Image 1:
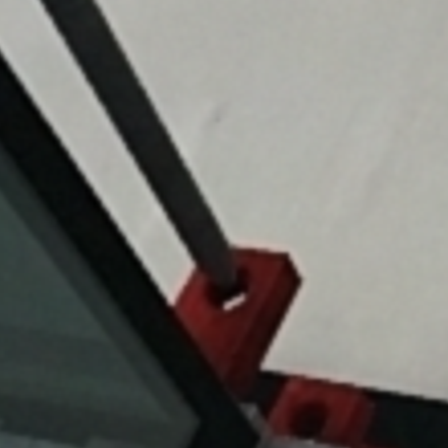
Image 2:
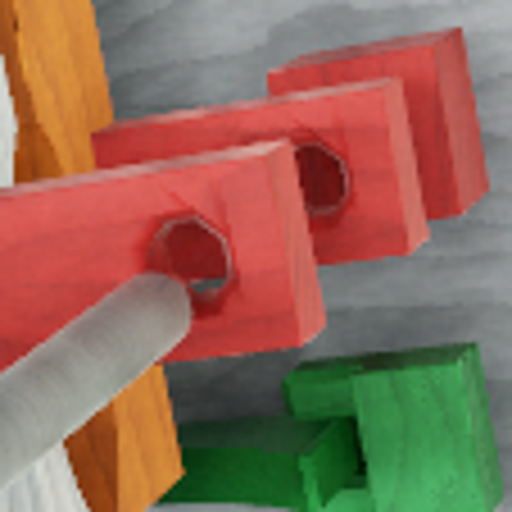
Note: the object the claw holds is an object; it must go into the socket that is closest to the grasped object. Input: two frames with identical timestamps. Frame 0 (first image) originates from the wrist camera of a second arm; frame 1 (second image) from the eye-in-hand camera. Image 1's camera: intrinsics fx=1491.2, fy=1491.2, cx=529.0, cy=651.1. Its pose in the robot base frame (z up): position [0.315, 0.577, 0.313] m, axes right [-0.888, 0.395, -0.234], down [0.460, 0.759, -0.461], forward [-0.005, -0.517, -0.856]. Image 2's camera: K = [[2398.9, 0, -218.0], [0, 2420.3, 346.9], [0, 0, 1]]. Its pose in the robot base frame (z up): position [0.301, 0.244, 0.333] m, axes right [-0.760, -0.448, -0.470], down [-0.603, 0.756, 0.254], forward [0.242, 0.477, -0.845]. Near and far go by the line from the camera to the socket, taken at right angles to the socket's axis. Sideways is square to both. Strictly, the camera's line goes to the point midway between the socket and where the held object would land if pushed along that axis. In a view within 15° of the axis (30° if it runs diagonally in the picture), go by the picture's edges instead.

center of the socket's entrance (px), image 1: (225, 288)
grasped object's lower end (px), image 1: (228, 281)
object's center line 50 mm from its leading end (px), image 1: (116, 85)
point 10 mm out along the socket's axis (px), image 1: (204, 254)
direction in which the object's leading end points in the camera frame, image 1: [0.22, 0.47, 0.86]
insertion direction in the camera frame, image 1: [0.23, 0.46, 0.86]
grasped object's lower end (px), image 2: (172, 295)
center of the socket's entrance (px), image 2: (182, 266)
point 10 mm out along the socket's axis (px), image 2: (149, 288)
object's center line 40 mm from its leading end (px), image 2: (29, 409)
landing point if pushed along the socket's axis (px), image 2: (182, 289)
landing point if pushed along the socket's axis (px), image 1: (234, 291)
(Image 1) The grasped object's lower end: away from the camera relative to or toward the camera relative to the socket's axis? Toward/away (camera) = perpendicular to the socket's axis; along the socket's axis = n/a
toward
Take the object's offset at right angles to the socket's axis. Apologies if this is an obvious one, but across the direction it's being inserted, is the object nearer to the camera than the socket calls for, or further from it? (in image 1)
nearer
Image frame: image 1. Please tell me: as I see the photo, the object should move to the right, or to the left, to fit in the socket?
To the left
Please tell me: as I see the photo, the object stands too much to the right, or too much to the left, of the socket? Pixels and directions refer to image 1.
Too much to the right
